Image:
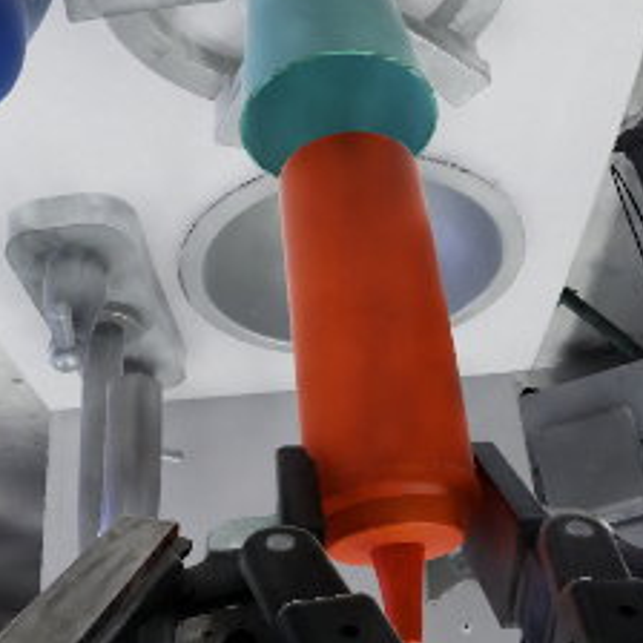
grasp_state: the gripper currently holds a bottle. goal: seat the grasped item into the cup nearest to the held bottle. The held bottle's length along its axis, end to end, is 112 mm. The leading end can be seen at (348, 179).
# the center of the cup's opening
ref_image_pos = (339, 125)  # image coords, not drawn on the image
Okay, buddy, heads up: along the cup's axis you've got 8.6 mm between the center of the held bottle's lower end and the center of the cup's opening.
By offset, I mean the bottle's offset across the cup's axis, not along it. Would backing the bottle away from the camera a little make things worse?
Yes
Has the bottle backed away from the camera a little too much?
Yes
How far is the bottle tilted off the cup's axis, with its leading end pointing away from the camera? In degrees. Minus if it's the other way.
2
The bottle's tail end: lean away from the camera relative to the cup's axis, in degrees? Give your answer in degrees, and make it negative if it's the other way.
-2
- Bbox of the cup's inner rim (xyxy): [244, 54, 434, 185]
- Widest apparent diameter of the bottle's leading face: 142 px
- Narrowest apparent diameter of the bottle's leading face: 95 px
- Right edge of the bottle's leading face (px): (418, 169)
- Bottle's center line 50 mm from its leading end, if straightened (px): (372, 359)
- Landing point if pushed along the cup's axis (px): (344, 153)
